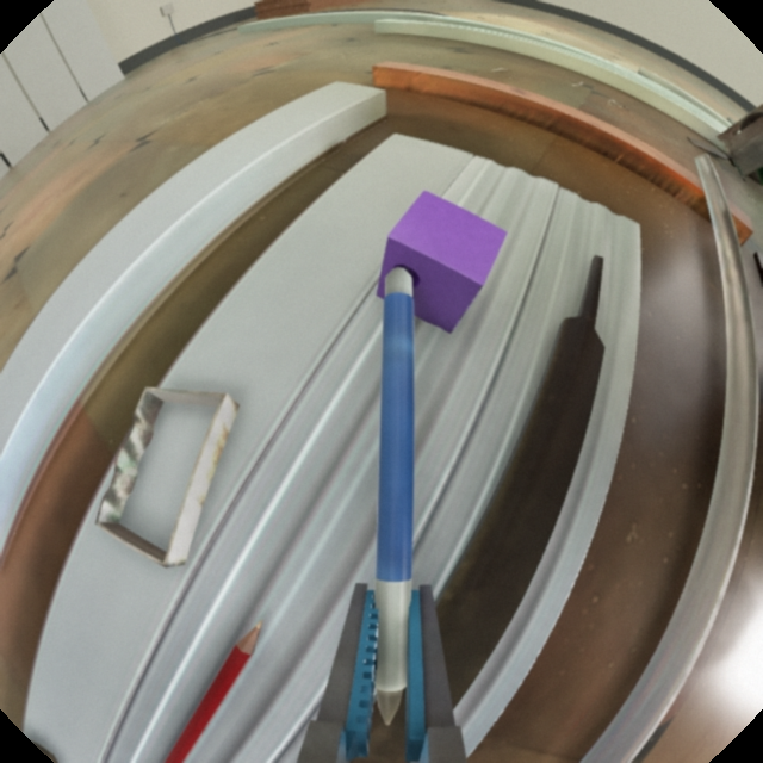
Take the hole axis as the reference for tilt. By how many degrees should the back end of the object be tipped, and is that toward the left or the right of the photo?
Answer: 26°, toward the left.
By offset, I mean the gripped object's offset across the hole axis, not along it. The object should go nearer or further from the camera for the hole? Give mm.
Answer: Further, 17 mm.
